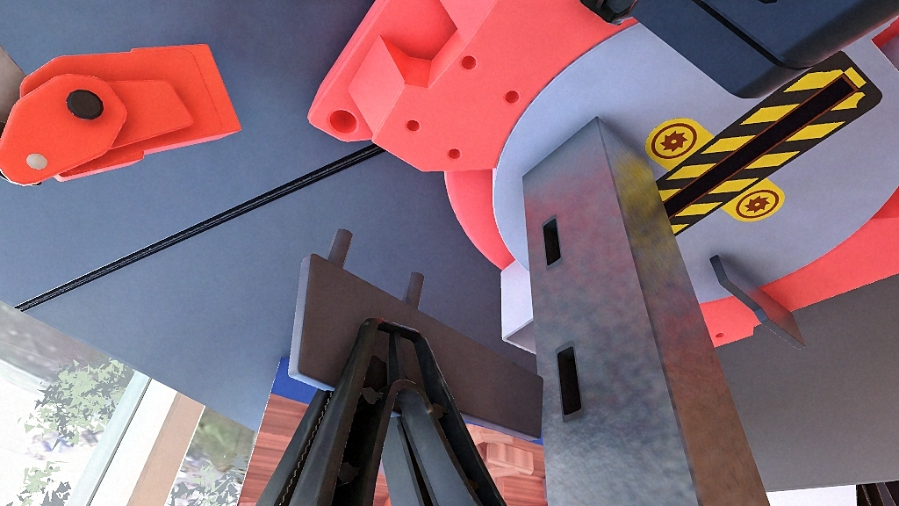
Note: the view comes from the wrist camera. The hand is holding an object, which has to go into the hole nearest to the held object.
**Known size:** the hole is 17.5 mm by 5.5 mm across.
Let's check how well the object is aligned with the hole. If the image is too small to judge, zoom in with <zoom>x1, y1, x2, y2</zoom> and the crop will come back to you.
<zoom>350, 196, 660, 506</zoom>
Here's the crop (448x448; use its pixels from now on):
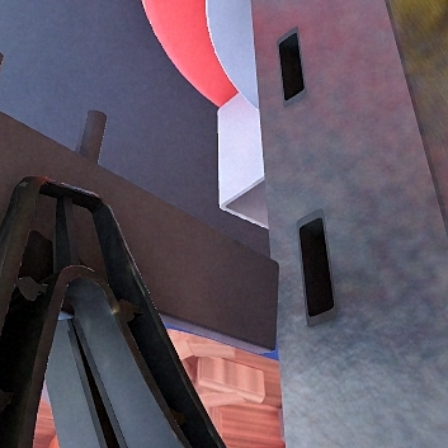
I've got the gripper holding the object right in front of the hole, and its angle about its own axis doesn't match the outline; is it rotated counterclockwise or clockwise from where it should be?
It's rotated 9° clockwise from where it should be.
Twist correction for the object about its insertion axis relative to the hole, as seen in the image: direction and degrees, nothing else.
counterclockwise 9°
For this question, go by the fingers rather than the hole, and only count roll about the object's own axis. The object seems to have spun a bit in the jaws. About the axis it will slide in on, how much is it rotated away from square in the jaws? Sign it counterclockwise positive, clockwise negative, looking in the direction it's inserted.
-10°
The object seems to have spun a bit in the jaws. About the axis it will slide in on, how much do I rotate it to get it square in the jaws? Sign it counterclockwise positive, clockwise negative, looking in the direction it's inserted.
10°
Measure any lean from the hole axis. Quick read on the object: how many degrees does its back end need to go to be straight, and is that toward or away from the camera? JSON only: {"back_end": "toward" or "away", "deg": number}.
{"back_end": "away", "deg": 3}
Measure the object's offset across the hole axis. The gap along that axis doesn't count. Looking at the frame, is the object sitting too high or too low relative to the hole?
Too low
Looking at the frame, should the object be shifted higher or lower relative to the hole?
Higher
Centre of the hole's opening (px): [315, 265]
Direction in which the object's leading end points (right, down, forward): [0.74, 0.46, 0.49]
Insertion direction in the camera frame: [0.77, 0.46, 0.45]
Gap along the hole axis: 0.0060 m
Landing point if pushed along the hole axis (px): [294, 319]
